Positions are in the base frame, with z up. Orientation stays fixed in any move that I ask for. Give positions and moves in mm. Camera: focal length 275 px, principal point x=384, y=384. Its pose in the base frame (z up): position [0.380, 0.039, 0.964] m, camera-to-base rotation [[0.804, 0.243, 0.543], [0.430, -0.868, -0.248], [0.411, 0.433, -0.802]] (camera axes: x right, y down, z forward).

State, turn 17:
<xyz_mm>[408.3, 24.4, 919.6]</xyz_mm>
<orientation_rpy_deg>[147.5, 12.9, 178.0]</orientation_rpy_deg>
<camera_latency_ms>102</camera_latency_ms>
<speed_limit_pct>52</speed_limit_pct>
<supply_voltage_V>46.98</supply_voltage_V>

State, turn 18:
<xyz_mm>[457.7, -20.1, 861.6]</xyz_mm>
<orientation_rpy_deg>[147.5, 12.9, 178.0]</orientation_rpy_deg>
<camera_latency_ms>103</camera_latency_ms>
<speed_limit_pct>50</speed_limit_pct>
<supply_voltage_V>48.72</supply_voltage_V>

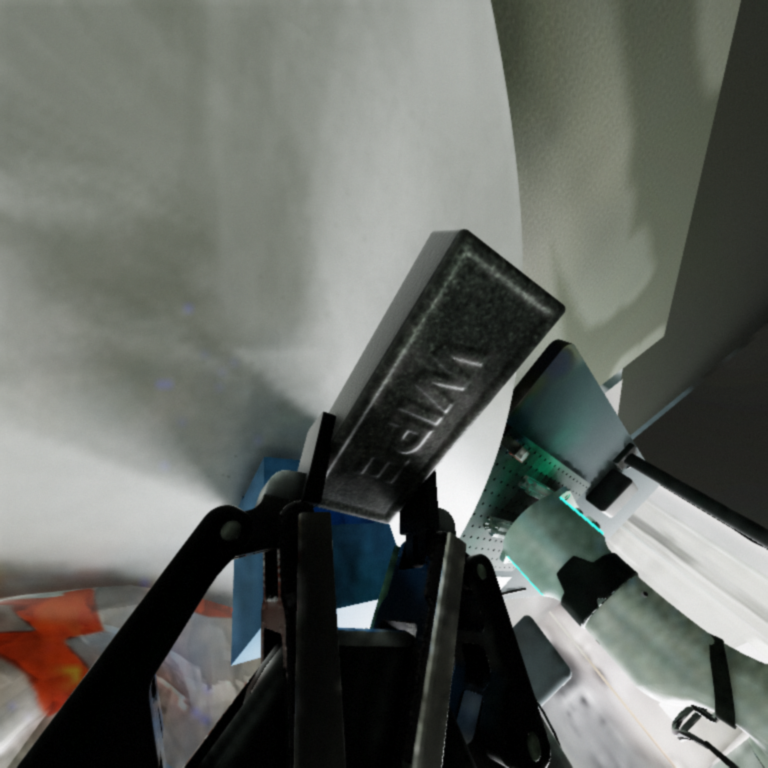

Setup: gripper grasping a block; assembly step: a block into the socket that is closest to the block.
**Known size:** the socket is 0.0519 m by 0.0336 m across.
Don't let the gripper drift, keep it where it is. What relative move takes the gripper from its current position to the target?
[0.0, 0.0, 0.0]
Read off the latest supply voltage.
48.72 V
